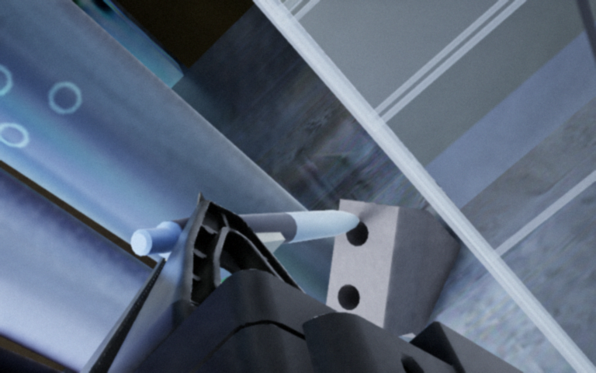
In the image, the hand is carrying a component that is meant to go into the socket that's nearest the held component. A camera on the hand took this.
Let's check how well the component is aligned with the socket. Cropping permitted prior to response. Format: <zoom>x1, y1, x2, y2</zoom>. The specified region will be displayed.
<zoom>290, 160, 390, 260</zoom>
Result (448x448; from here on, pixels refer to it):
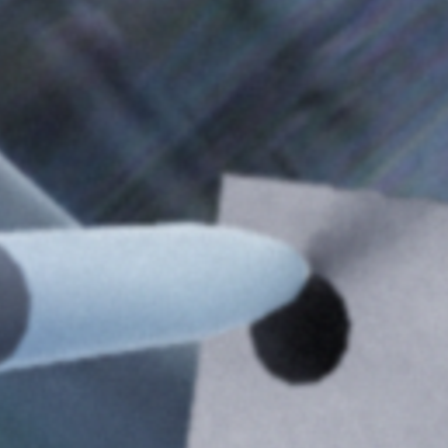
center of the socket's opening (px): [299, 328]
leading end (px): [297, 271]
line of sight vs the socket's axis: 30°
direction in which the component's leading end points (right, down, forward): [0.43, 0.02, 0.90]
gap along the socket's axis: 0.0010 m
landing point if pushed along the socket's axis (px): [302, 271]
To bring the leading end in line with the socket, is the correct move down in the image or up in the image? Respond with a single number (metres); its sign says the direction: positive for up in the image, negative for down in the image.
-0.0056
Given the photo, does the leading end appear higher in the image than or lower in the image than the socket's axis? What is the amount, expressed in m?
higher, 0.0056 m
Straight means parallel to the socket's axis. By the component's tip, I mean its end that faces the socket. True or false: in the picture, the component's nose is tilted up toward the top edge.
True
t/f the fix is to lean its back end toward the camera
false
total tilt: 11°
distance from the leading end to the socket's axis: 0.0056 m
